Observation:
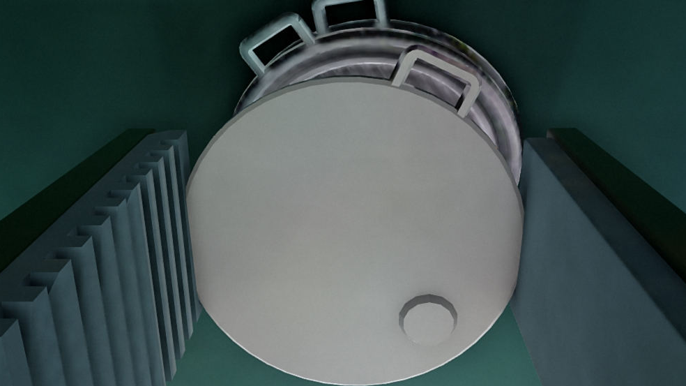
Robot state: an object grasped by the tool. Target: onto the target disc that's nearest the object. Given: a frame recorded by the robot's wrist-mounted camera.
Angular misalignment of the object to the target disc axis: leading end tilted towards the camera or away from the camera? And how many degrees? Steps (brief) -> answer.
Leading end at (359, 227)
10 mm back along its center line: (356, 268)
If it were straight, that would be at (356, 284)
The difference has a component of 14.4 px towards the camera
At about 6.7 px/mm, that's 14.4 / 6.7 = 2.1 mm
Its tail end leans asin(2.1 / 10) = 12° that way, so its leading end points away from the camera
Answer: away, 12°
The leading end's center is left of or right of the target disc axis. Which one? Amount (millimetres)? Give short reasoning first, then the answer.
Leading end at (359, 227), target disc at (365, 160)
Gap along the axis ≈ 15.3 mm
Pushed straight on, it lands at (363, 159)
Its miss has a component of 1.6 px left
Scale that way ≈ 7.08 px/mm
Offset = 1.6 / 7.08 = 0.2 mm
Answer: left, 0.2 mm
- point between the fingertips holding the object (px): (351, 223)
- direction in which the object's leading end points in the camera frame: [0.04, -0.41, 0.91]
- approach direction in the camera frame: [0.04, -0.59, 0.80]
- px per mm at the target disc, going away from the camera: 5.9
